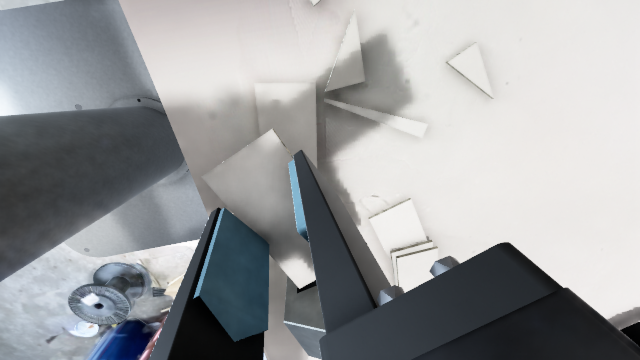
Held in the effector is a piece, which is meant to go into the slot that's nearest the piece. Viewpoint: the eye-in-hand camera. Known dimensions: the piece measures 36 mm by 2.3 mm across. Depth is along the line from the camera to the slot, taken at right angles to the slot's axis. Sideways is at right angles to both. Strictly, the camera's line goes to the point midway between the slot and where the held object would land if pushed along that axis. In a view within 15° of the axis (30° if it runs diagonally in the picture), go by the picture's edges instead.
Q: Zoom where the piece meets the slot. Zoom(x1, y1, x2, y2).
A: zoom(170, 30, 440, 300)
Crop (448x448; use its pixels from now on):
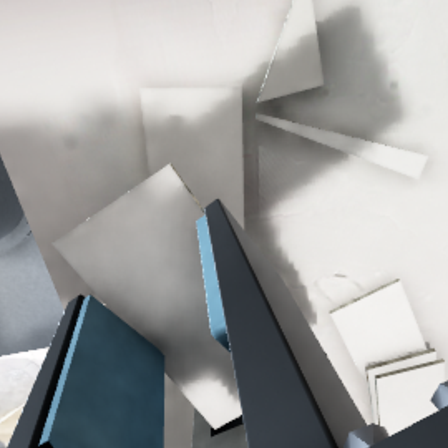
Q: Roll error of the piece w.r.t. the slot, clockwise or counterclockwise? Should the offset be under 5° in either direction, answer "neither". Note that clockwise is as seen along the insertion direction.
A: neither
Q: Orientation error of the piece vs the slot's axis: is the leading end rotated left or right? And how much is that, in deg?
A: 7.4° right
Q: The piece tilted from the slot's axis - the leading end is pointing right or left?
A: right
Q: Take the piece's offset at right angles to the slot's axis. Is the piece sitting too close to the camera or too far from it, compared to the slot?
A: Too close
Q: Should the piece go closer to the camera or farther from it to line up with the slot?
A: Farther
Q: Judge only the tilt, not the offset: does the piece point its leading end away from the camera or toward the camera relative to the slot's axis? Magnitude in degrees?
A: 4.9° toward
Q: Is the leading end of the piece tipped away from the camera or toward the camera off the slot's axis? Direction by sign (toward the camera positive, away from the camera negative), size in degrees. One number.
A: +4.9
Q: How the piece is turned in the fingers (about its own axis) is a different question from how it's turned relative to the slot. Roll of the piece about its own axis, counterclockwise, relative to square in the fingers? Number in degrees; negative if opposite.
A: +0.8
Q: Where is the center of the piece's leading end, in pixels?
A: (264,399)
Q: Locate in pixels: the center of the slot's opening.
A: (263,411)
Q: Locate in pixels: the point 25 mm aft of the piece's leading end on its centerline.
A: (217,340)
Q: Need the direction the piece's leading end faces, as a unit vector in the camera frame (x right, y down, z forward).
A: [0.54, 0.79, 0.30]
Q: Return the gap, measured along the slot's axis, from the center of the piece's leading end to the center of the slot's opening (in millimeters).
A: 7
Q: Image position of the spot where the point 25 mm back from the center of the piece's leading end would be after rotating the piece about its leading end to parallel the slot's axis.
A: (229,337)
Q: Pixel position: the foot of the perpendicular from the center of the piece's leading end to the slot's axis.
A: (254,396)
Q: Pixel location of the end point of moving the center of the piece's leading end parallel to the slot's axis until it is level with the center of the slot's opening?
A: (273,415)
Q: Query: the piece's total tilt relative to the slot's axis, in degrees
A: 8.8
